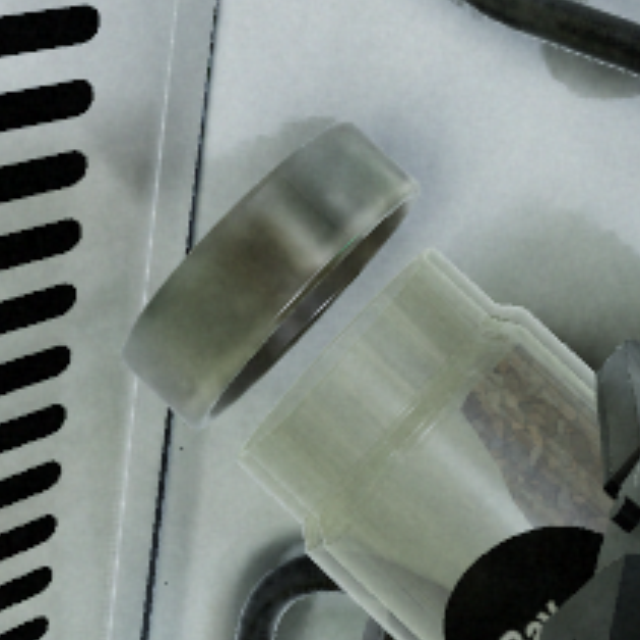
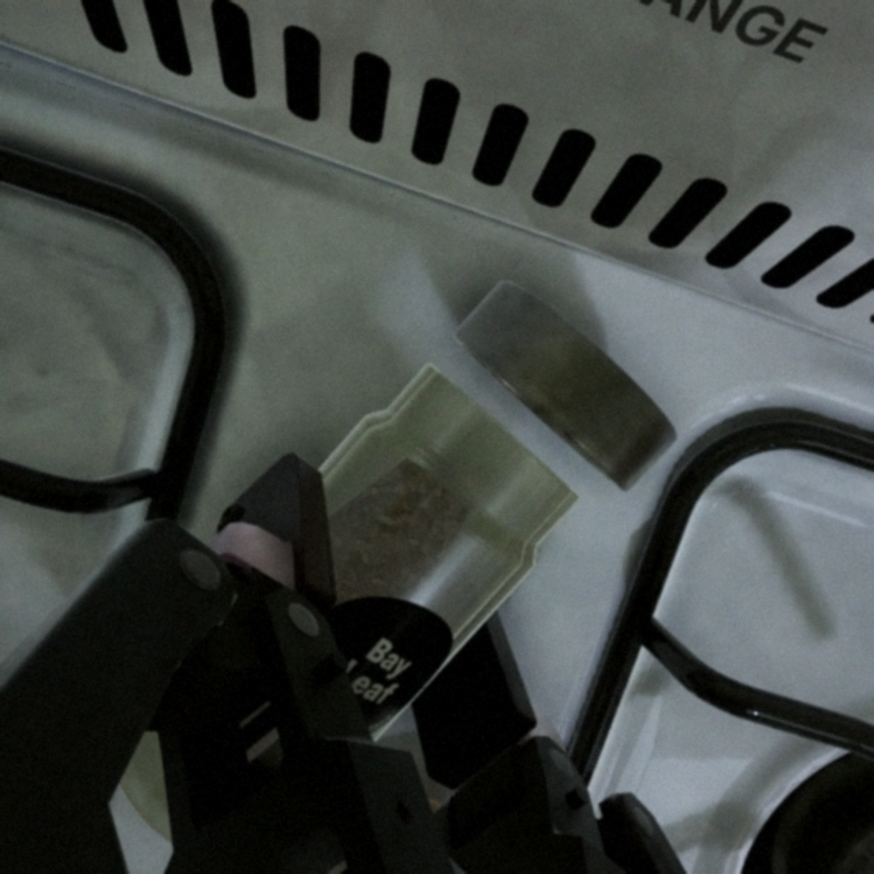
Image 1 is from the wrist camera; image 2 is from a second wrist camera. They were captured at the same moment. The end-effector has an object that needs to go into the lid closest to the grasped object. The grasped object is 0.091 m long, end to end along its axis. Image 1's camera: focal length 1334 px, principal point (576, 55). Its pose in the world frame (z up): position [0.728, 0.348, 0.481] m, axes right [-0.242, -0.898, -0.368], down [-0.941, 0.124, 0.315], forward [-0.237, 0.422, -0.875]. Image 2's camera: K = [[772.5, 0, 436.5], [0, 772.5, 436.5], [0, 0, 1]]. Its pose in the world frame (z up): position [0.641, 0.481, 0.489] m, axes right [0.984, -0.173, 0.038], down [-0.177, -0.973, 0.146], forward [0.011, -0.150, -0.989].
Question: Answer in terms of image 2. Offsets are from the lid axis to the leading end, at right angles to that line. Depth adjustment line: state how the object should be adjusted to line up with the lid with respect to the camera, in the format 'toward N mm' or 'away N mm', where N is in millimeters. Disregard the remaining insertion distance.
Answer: away 0.9 mm

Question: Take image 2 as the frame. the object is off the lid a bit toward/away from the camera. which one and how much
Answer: toward, 0.9 mm

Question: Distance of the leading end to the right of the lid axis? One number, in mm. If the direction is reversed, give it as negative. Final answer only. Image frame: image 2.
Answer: -2.6

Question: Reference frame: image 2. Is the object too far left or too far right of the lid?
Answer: left
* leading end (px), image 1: (336, 350)
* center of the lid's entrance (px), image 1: (314, 306)
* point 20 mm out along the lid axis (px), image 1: (422, 407)
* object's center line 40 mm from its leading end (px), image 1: (555, 553)
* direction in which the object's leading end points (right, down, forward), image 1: [-0.75, -0.66, 0.09]
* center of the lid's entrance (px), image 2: (537, 413)
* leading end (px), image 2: (504, 428)
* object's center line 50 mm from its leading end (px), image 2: (331, 623)
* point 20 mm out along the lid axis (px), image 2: (465, 491)
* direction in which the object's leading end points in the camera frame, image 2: [0.66, -0.75, -0.08]
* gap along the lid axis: 6.2 mm
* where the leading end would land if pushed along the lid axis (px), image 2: (527, 404)
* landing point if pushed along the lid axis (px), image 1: (303, 319)

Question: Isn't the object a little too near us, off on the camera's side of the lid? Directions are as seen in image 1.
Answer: No

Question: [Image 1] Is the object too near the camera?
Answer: No
